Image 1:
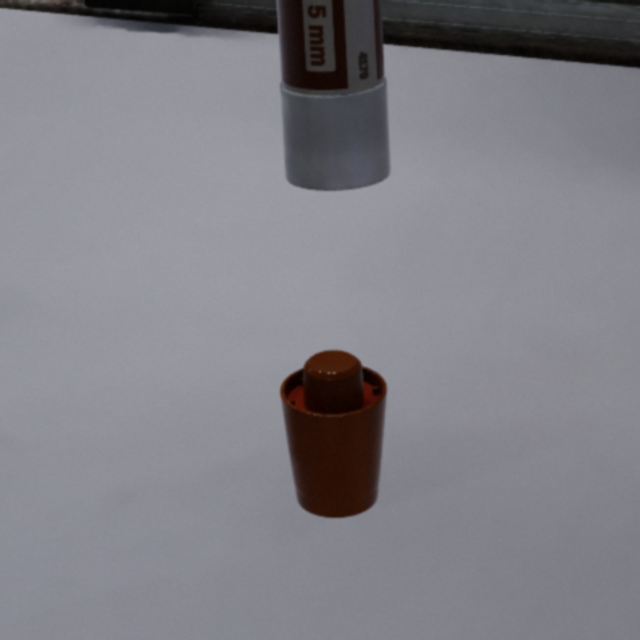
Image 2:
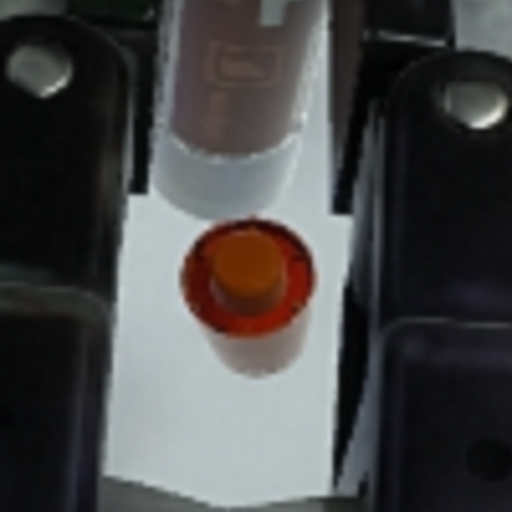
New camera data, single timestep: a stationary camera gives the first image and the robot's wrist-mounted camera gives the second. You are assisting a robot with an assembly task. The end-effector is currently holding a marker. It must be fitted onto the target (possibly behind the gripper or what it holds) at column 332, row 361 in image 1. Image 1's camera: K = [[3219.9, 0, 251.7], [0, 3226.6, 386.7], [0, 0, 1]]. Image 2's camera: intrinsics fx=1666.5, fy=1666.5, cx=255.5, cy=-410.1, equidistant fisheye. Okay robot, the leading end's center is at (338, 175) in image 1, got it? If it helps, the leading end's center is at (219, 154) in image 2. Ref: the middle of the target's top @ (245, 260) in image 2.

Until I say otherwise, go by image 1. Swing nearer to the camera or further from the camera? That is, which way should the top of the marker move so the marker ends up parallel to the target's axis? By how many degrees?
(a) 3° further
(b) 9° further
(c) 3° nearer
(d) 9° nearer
d
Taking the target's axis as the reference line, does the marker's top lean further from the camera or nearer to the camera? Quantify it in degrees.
9° further
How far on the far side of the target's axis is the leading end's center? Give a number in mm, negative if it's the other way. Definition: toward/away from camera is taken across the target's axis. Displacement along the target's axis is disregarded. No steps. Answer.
0.2
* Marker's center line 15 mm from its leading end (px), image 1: (333, 90)
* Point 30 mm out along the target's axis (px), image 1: (326, 208)
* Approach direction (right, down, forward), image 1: [0.04, 0.86, 0.50]
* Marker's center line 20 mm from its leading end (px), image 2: (232, 74)
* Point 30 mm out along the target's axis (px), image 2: (227, 162)
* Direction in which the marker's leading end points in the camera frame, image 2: [-0.09, 0.71, 0.70]
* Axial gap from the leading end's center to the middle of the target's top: 36.1 mm
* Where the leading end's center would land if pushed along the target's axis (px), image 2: (242, 274)
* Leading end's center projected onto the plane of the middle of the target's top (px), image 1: (344, 360)
